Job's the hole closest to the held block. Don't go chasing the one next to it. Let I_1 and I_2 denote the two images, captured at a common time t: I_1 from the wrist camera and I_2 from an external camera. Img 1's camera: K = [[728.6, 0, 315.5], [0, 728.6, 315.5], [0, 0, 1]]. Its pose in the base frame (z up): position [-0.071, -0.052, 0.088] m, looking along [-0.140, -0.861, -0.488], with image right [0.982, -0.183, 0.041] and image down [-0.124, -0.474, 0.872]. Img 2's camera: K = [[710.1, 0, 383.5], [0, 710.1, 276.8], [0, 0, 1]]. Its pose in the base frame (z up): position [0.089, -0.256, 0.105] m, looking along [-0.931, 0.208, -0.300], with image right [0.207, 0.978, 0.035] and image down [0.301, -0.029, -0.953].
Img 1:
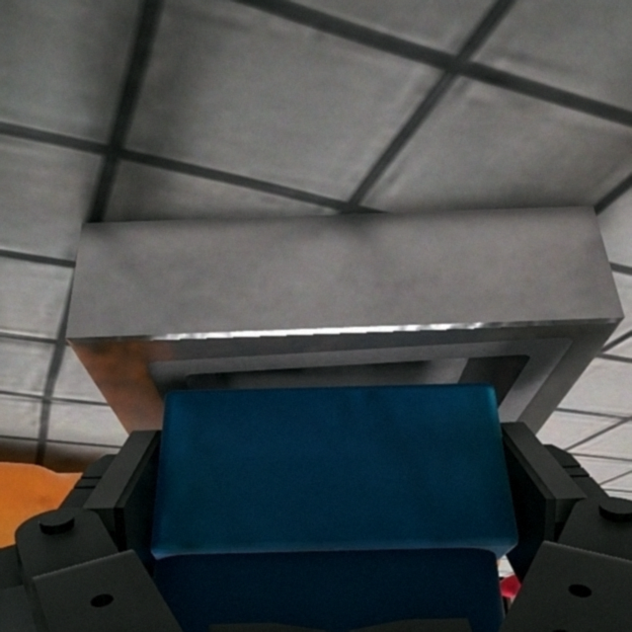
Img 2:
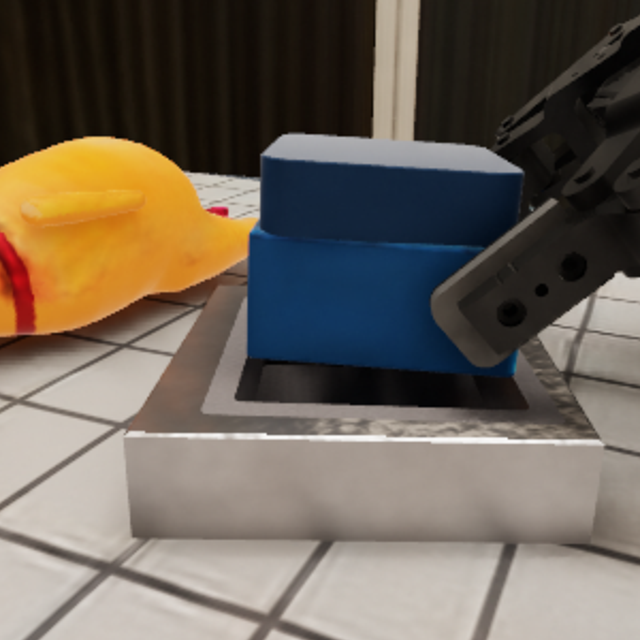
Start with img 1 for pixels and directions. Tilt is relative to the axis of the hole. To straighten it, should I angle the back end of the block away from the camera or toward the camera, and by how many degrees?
Away from the camera, 2.0 degrees
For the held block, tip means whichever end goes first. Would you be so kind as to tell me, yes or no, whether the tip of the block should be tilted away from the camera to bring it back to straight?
No
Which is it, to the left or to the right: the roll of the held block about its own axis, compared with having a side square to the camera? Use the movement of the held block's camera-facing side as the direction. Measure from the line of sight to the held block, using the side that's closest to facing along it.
right
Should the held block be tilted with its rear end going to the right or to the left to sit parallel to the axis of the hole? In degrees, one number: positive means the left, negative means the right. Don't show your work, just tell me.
-1.1
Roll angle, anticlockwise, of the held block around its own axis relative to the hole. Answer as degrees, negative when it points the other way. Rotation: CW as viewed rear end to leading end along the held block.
-2.0
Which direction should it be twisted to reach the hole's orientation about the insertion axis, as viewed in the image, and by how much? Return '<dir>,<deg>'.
counterclockwise,2.0
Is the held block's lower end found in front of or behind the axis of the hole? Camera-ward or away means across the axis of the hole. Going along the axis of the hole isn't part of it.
in front
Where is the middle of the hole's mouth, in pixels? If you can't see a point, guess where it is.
[350, 425]
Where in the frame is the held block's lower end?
[323, 444]
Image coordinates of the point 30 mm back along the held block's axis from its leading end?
[326, 576]
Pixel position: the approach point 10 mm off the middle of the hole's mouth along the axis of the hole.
[352, 466]
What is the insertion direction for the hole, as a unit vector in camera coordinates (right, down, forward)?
[-0.04, -0.87, 0.49]
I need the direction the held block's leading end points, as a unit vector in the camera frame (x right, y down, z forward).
[-0.02, -0.86, 0.52]
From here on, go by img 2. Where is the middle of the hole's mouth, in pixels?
[375, 348]
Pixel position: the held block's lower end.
[378, 323]
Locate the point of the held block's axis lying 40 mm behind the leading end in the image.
[387, 185]
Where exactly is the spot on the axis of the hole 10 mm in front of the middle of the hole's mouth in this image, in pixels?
[376, 314]
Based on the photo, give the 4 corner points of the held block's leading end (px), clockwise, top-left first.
[277, 283], [481, 296], [515, 379], [236, 360]
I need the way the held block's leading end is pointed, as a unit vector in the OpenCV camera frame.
[-0.07, 0.96, 0.28]
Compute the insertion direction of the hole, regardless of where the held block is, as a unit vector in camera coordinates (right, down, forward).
[-0.04, 0.95, 0.30]
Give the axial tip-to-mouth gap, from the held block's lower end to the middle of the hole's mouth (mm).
4.7 mm
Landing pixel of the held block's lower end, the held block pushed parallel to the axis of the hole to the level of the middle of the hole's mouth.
[377, 339]
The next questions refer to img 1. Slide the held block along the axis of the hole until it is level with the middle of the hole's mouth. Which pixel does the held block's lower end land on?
[322, 426]
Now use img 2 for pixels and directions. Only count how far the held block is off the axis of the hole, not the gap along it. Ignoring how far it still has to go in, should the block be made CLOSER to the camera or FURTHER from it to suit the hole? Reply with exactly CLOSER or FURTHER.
CLOSER
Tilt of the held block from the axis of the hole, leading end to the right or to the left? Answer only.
left
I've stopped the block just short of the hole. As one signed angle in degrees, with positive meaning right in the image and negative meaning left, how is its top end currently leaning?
1.9°
